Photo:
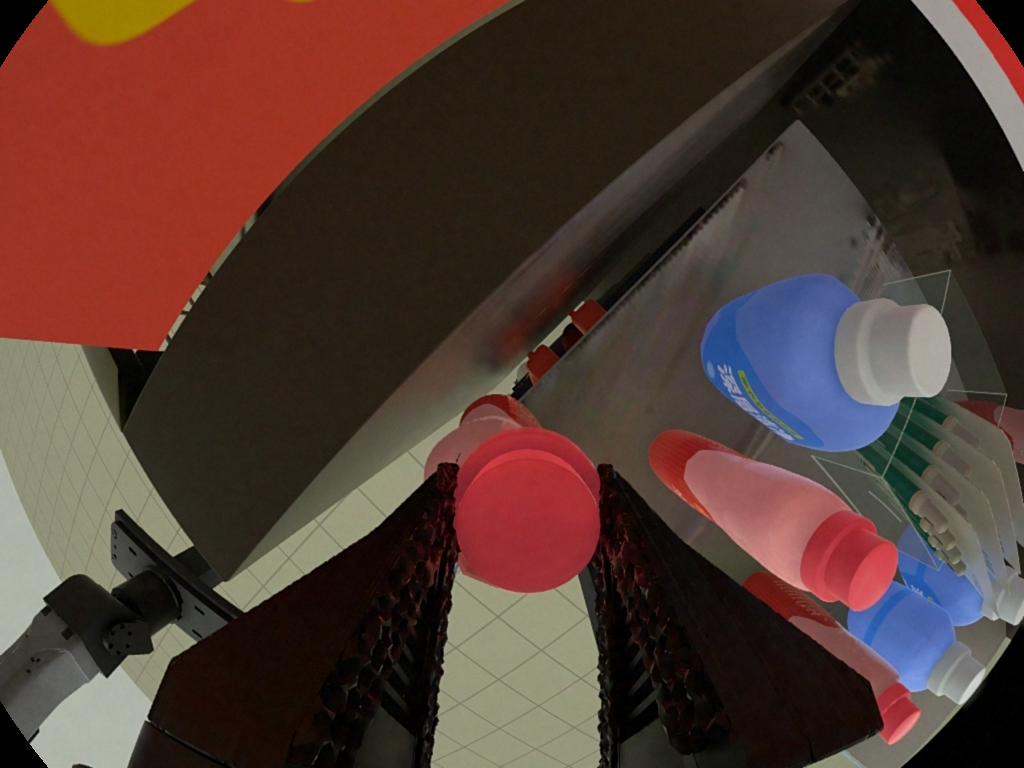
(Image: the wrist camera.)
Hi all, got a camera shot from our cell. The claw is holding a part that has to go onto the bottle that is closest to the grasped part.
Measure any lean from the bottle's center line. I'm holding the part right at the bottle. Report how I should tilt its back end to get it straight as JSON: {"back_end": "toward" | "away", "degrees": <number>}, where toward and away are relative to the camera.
{"back_end": "away", "degrees": 5}
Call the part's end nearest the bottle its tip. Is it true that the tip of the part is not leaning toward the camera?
Yes
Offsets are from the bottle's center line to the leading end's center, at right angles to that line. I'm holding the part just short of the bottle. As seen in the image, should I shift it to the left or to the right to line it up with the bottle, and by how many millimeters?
To the left, 7.1 mm
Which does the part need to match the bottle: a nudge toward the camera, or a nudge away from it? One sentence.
It needs a nudge away from the camera.
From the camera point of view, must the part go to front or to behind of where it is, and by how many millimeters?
To behind, 19.2 mm
